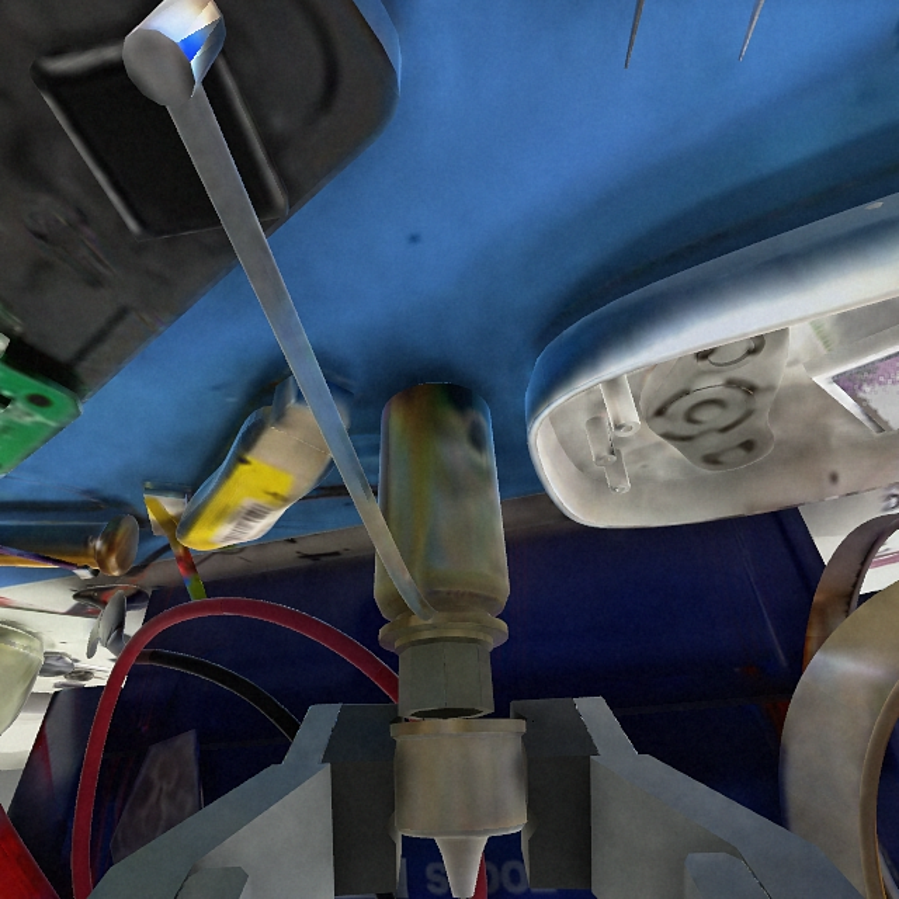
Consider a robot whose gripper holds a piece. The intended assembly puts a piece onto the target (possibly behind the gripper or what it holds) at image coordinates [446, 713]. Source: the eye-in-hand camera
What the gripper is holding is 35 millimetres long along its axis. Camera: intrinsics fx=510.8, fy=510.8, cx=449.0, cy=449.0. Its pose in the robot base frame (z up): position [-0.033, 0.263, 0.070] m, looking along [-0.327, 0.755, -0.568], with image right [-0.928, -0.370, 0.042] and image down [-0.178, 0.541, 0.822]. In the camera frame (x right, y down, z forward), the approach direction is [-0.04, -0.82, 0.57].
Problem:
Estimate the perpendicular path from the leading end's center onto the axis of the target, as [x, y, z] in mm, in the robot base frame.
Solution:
[2.2, -1.1, 0.0]
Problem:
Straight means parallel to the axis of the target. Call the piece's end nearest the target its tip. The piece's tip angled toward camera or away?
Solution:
toward
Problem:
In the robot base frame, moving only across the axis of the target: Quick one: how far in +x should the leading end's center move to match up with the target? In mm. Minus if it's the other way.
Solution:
2.2
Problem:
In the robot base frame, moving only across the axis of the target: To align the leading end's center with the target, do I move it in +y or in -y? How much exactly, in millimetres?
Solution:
-y, 1.1 mm
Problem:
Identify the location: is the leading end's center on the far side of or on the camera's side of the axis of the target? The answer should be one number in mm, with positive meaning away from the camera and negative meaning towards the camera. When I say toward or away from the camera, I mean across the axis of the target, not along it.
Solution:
1.9
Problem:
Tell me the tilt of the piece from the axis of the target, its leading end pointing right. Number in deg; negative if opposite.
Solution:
0.9
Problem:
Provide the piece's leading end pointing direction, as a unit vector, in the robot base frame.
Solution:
[0.01, -0.06, -1.00]
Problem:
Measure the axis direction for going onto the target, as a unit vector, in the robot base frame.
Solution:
[0.00, 0.00, -1.00]
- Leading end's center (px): [457, 723]
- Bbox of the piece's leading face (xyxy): [390, 718, 525, 727]
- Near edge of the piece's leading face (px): [458, 719]
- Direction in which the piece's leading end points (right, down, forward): [-0.03, -0.86, 0.52]
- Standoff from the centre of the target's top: 1.1 mm
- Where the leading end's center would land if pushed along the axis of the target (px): [457, 714]
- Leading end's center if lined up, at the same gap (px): [446, 722]
